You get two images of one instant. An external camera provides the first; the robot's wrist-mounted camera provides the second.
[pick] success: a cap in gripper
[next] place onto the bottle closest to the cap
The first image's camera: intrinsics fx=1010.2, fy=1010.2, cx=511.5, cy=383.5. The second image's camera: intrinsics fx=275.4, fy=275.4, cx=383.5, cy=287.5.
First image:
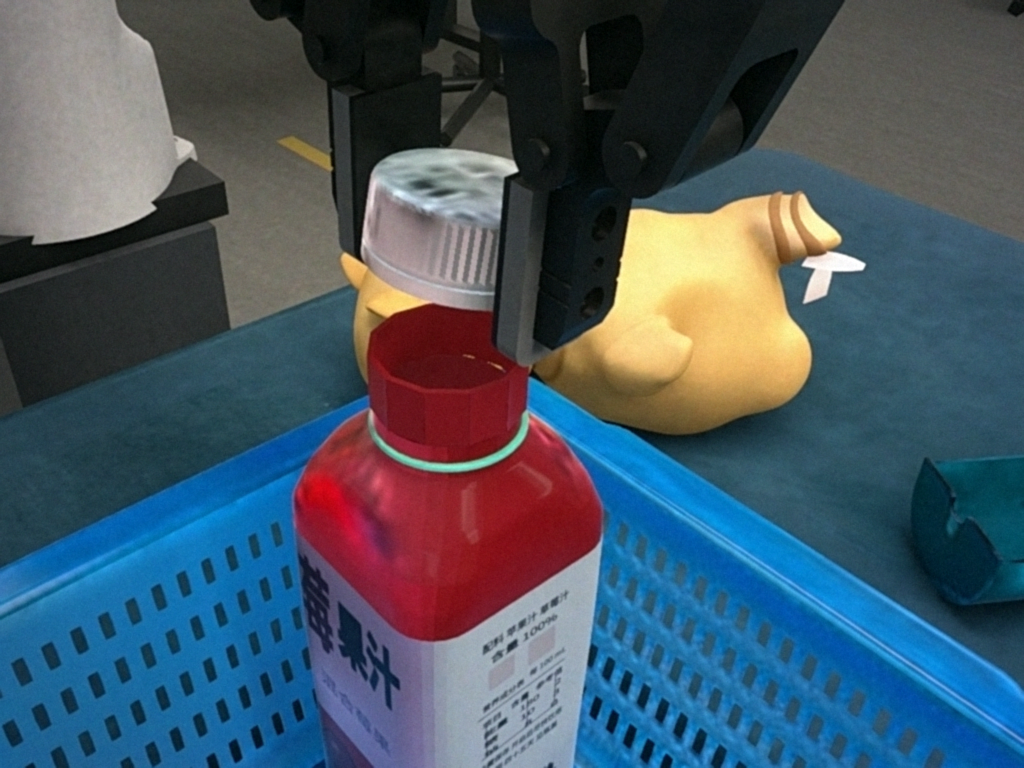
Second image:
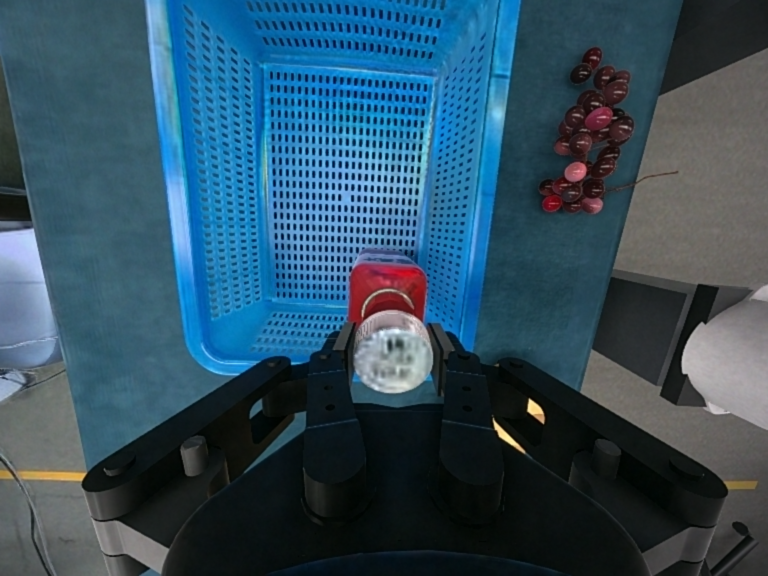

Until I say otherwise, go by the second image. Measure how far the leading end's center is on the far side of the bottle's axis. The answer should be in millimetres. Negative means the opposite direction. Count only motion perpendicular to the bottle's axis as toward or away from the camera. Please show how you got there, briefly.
The second image: leading end at (391, 343), bottle at (390, 324)
The first image: leading end at (462, 262), bottle at (448, 345)
Let g be the gap along the axis, d the offset away from the second image's camera, and s the offset to the right in the second image
s ≈ -0.6 mm
In the second image it looks 9.9 mm out along the axis: 0.36 g + 0.93 d = 9.9
In the first image it looks 16.5 mm out along the axis: 0.83 g + 0.44 d + 0.34 s = 16.5
Solving: g = 18.2 mm, d = 3.6 mm
Answer: 3.6

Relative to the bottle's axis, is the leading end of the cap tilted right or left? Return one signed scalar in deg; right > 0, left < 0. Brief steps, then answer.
Leading end at (391, 343)
10 mm back along its center line: (392, 354)
If it were straight, that would be at (393, 351)
The difference has a component of 1.2 px left
At about 1.99 px/mm, that's 1.2 / 1.99 = 0.6 mm
Its back end leans asin(0.6 / 10) = 3° that way, so its leading end points right
Answer: 3

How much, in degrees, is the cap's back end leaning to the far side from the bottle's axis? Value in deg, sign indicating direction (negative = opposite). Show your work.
If it were straight, the cap would be seen about 25° from end-on
It's seen about 34° from end-on
Its back end leans 34 - 25 = 9° to the far side, so its leading end points to the near side
Answer: 9

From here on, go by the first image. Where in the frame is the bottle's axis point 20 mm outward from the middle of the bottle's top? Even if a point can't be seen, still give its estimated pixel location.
(449, 260)

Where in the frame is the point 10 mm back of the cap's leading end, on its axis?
(469, 215)

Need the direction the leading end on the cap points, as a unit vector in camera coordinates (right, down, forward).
[-0.17, 0.84, 0.51]

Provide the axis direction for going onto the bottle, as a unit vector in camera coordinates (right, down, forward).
[-0.04, 0.81, 0.59]

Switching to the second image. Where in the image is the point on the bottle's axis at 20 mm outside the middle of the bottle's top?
(392, 338)

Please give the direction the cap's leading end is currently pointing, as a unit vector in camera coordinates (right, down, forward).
[0.00, -0.38, 0.93]

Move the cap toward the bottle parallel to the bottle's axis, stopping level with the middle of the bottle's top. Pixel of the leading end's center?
(389, 330)

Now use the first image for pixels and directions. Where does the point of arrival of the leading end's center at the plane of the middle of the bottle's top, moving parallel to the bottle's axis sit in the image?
(461, 339)

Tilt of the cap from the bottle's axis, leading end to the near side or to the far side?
near side

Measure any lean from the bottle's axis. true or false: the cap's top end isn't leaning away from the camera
false
